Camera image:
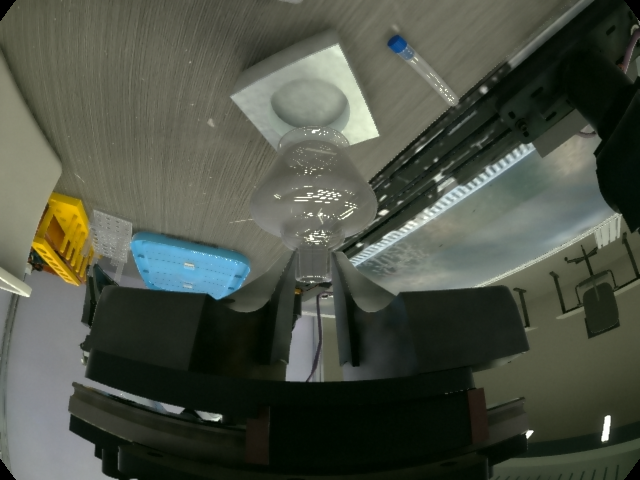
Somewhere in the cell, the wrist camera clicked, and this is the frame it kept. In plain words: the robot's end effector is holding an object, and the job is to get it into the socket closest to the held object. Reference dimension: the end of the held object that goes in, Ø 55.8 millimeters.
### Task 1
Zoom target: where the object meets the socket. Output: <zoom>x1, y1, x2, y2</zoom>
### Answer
<zoom>100, 50, 460, 410</zoom>
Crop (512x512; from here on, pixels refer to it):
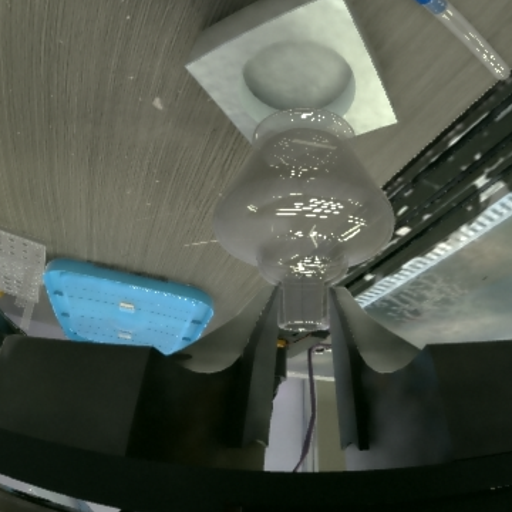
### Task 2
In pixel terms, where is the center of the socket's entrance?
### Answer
(296, 90)
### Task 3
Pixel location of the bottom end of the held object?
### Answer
(304, 139)
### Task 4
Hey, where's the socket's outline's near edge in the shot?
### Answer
(296, 38)
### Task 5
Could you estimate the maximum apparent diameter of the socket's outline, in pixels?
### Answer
118
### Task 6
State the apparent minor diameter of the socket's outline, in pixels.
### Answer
95
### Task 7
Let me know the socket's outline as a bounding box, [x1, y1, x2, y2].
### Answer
[237, 39, 355, 134]
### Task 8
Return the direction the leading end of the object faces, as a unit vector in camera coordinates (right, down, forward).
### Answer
[0.00, -0.95, 0.32]
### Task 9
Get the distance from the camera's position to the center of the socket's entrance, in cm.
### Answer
20.5 cm
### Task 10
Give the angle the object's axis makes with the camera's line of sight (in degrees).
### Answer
51.4
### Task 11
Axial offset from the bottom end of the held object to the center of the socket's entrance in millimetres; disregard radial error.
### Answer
29 mm
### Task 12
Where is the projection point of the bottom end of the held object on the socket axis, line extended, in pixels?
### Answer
(295, 124)
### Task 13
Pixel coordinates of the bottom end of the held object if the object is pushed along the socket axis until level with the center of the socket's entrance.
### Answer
(304, 104)
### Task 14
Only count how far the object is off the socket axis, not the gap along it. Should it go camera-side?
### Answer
Yes.
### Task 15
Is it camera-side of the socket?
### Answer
No.
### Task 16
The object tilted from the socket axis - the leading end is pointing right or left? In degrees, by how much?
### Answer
0.6° right
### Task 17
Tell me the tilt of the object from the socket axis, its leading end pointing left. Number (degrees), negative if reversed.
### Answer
-0.6
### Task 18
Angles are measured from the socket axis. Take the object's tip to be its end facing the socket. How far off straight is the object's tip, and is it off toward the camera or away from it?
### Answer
10.1°, toward the camera
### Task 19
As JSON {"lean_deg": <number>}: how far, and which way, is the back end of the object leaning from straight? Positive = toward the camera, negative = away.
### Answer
{"lean_deg": -10.1}
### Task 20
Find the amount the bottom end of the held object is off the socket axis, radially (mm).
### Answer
10
